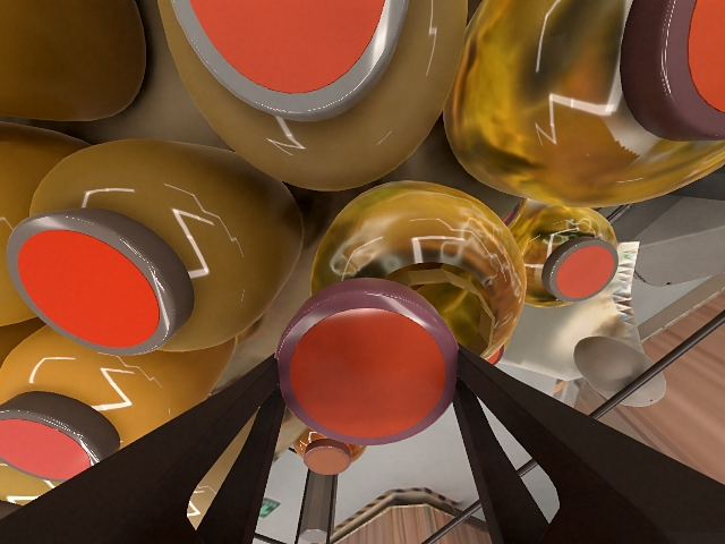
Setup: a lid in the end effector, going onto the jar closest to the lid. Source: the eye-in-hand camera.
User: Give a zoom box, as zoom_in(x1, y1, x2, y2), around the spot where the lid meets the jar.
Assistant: zoom_in(160, 134, 570, 544)
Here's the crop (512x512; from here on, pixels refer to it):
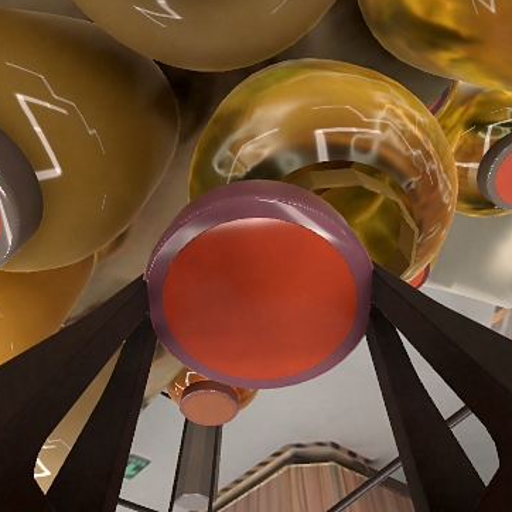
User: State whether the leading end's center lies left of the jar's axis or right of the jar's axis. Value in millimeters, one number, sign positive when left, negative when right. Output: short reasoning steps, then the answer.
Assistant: Leading end at x=259, y=276, jar at x=336, y=254
Gap along the axis ≈ 11.6 mm
Pushed straight on, it lands at x=258, y=254
Its miss has a component of 76.6 px left
Scale that way ≈ 2.6 px/mm
Offset = 76.6 / 2.6 = 29.5 mm
So: 29.5
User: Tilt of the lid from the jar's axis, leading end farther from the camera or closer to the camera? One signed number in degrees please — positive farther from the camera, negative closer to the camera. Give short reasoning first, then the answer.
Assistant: If it were straight, the lid would be seen about 42° from end-on
It's seen about 35° from end-on
Its back end leans 42 - 35 = 7° closer to the camera, so its leading end points farther from the camera
So: 7
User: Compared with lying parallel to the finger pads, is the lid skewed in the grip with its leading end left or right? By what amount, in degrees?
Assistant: 0°
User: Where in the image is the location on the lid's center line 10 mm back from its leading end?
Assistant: x=259, y=294
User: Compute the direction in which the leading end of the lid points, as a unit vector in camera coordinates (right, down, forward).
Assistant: [0.01, -0.29, 0.96]
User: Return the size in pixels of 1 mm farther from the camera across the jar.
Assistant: 2.1
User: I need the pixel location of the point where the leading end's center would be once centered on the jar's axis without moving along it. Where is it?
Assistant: x=344, y=275
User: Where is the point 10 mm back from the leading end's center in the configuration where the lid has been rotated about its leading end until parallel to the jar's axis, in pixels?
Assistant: x=259, y=297
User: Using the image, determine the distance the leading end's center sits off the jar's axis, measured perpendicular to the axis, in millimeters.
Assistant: 30.0
